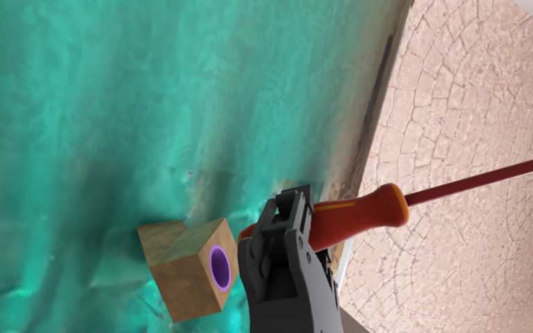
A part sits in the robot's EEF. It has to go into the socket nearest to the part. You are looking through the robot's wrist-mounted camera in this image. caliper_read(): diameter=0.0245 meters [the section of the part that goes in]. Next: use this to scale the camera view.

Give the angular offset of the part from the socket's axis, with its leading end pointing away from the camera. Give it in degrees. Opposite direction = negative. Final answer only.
-1.5
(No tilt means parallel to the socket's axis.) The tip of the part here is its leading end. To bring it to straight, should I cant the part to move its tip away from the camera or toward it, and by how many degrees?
Tip away from the camera, 1.5°
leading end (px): (239,248)
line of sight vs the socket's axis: 65.3 degrees
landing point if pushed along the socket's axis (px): (206,257)
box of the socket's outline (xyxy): [211, 248, 229, 287]
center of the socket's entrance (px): (220,267)
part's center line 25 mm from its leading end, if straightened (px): (277,237)
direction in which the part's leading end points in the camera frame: [-0.93, 0.31, 0.18]
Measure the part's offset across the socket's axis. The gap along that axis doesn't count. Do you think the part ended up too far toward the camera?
Yes
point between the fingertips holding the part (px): (306,217)
